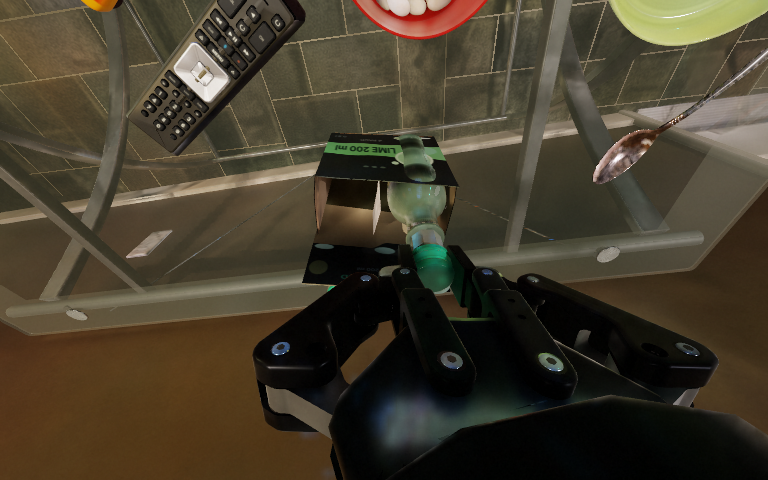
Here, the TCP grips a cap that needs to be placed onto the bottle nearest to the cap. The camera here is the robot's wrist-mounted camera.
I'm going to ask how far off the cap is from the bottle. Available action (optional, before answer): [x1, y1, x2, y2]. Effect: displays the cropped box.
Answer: [400, 210, 500, 310]
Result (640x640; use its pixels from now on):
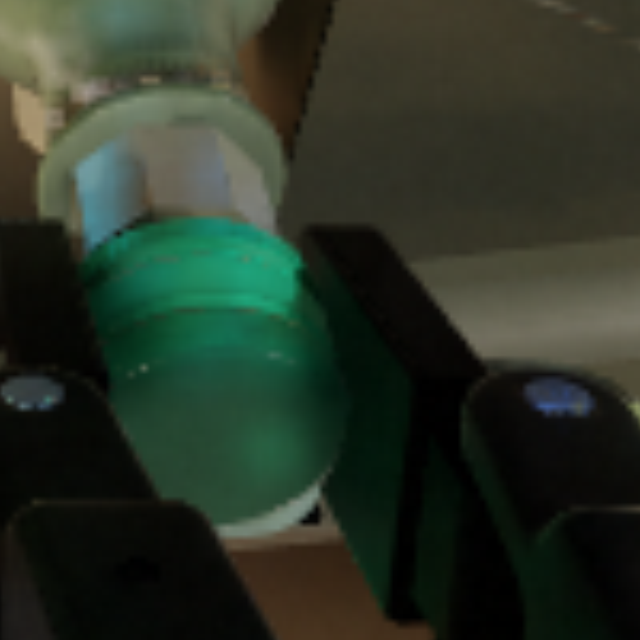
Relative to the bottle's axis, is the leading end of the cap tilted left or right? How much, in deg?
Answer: right, 0.5 degrees
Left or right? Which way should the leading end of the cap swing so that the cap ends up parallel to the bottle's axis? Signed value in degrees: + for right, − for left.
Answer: -0.5
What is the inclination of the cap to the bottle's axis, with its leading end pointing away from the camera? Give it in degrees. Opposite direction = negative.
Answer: -0.5
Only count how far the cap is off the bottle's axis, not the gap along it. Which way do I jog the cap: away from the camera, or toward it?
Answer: away
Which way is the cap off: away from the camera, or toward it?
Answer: toward
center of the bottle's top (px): (180, 281)
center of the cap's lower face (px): (183, 315)
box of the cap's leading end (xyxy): [49, 214, 318, 406]
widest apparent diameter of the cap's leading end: 271 px
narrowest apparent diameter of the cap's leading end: 188 px
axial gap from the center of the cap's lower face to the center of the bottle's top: 6.5 mm
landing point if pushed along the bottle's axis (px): (174, 270)
